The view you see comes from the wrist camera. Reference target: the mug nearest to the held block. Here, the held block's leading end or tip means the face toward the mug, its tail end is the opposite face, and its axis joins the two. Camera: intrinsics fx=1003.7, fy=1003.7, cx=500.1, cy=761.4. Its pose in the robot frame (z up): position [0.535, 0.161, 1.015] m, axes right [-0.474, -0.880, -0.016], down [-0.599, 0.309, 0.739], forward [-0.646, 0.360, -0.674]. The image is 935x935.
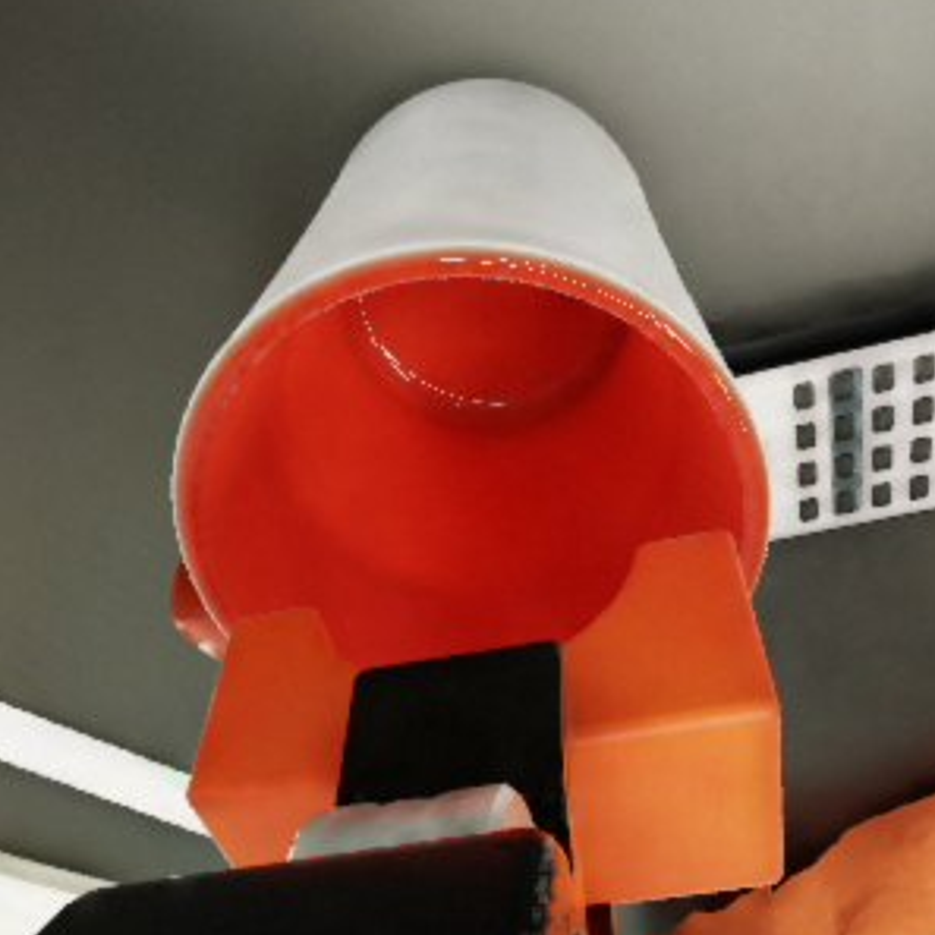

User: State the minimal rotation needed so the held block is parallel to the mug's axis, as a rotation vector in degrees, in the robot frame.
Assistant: [-1, 0, 0]
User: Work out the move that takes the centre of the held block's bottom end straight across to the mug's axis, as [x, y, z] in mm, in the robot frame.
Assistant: [-3.1, 6.8, 0.0]
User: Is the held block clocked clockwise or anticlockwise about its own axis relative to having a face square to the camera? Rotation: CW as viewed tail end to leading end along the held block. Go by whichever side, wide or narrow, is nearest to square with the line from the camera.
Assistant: anticlockwise
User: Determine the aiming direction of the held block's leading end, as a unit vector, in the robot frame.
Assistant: [0.00, 0.02, -1.00]
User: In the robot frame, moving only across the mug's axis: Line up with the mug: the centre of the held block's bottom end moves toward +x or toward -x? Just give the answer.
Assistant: -x
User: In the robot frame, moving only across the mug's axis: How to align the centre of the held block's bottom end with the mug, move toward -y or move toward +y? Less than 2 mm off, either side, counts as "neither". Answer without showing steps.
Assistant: +y
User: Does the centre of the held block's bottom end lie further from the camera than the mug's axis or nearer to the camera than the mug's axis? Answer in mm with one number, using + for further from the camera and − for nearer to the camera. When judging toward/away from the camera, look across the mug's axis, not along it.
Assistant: -6.1
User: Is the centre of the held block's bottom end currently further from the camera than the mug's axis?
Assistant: no
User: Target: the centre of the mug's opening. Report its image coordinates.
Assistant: (472, 557)
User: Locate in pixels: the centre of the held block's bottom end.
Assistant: (497, 662)
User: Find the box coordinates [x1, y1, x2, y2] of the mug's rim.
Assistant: [193, 278, 747, 743]
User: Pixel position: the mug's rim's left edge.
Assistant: (197, 544)
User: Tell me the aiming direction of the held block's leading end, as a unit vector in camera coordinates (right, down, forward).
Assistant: [0.00, -0.73, 0.68]
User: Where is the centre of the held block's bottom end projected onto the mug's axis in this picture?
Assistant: (464, 695)
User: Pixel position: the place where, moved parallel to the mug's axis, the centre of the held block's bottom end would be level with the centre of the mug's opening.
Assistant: (501, 524)
